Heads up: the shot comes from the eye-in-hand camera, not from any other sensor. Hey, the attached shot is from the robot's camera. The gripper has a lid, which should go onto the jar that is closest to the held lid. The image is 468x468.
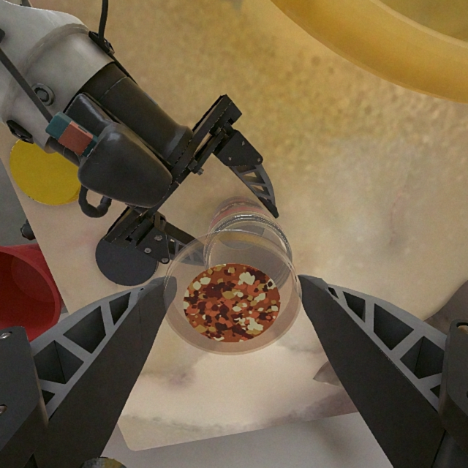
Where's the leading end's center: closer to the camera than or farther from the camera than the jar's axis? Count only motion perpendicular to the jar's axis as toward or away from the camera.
closer
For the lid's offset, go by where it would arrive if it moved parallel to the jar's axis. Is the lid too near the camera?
Yes
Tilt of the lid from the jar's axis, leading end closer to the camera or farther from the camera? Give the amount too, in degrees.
7 degrees closer
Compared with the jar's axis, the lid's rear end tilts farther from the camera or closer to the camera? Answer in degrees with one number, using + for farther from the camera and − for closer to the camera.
7
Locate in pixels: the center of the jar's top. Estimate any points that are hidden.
(249, 264)
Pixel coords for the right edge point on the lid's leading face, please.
(297, 281)
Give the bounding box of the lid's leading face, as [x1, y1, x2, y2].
[165, 228, 297, 339]
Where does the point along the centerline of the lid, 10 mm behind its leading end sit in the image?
(232, 302)
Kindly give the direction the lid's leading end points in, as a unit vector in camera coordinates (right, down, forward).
[-0.03, -0.38, 0.92]
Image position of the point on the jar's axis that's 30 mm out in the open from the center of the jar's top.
(254, 286)
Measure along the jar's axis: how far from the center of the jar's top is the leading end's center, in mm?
38.1 mm
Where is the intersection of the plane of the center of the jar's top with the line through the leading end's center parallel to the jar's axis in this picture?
(230, 261)
